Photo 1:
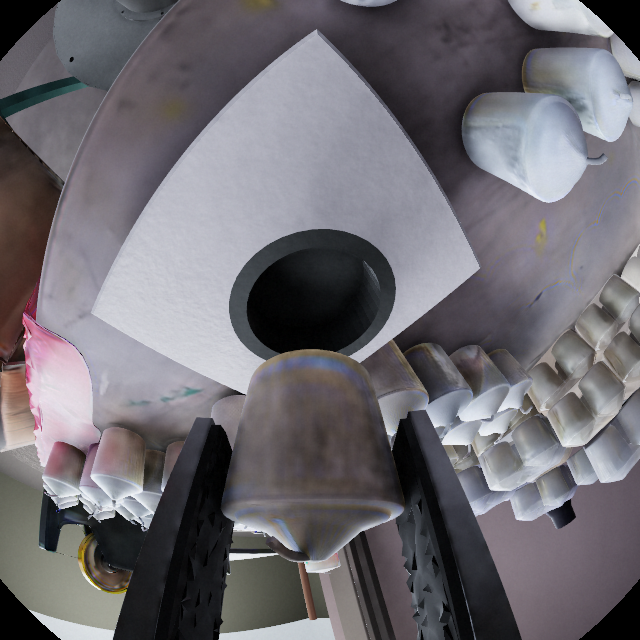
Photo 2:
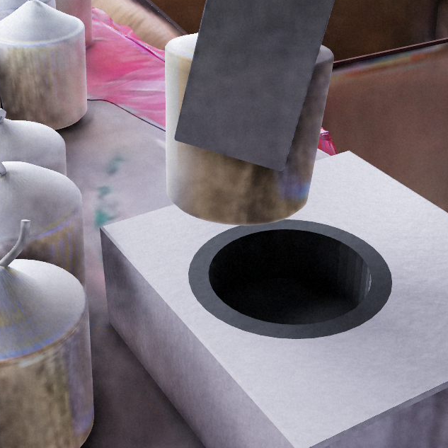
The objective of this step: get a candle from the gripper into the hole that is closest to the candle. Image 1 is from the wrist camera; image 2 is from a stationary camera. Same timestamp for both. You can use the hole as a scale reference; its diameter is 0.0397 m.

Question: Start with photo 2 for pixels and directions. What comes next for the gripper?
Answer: Tilt the candle's rear end 3° left and 9° to the near side, pivoting on its leading end. Shift the candle 13.4 mm right and 6.6 mm to the near side. Then slide it straight in.
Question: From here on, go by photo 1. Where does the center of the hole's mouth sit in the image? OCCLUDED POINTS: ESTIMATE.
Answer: [315, 310]
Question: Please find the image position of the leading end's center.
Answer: [311, 387]
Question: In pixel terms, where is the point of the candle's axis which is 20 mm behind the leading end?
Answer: [311, 452]
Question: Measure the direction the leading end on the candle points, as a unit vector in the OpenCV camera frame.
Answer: [-0.03, -0.62, 0.78]
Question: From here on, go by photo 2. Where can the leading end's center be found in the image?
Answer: [236, 200]
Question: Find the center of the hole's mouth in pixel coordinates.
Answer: [289, 273]
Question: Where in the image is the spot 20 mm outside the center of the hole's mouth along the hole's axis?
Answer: [292, 203]
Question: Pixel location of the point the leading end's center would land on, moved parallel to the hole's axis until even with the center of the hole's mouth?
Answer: [236, 256]
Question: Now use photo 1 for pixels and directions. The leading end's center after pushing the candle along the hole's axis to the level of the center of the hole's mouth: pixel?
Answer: [302, 346]
